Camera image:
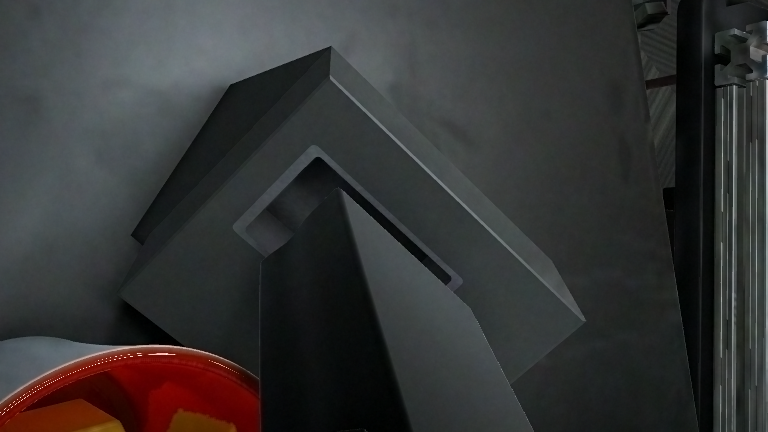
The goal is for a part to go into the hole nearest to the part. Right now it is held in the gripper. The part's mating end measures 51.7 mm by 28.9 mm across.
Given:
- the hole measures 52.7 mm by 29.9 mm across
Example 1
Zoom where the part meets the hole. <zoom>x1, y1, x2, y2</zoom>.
<zoom>140, 32, 540, 432</zoom>
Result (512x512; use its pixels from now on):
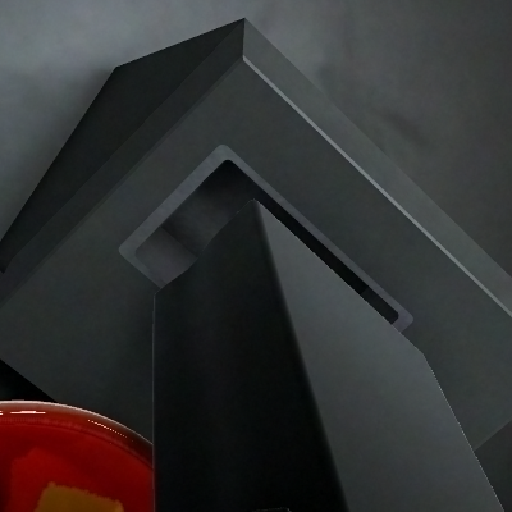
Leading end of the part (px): (292, 325)
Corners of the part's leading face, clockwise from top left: (150, 294), (252, 194), (425, 354), (327, 442)
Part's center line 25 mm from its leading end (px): (308, 385)
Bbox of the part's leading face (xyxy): [150, 194, 425, 442]
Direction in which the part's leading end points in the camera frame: [-0.14, -0.35, 0.93]

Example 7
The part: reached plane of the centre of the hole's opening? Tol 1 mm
No
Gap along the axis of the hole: 13.9 mm
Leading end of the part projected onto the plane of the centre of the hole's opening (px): (290, 296)
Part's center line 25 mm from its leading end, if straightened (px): (296, 387)

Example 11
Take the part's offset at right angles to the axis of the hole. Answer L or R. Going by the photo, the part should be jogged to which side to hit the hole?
L

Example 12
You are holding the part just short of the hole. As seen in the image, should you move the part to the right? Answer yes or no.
No

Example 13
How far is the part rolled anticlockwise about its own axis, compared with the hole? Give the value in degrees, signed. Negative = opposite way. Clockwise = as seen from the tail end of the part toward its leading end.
-1

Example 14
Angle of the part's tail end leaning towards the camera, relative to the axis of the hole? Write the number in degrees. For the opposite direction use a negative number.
1

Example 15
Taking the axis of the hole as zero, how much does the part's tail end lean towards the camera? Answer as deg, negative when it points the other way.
1

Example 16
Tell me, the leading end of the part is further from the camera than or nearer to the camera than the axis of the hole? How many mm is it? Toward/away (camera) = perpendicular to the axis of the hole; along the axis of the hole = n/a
Further, 2.8 mm

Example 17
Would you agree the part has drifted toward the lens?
No

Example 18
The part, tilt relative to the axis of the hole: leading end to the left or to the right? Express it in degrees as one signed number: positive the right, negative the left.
-5

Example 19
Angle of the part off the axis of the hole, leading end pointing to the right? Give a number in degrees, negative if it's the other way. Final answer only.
-5

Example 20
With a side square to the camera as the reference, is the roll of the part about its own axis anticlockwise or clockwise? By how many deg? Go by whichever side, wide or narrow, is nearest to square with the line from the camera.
Anticlockwise, 30°
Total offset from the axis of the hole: 5.3 mm
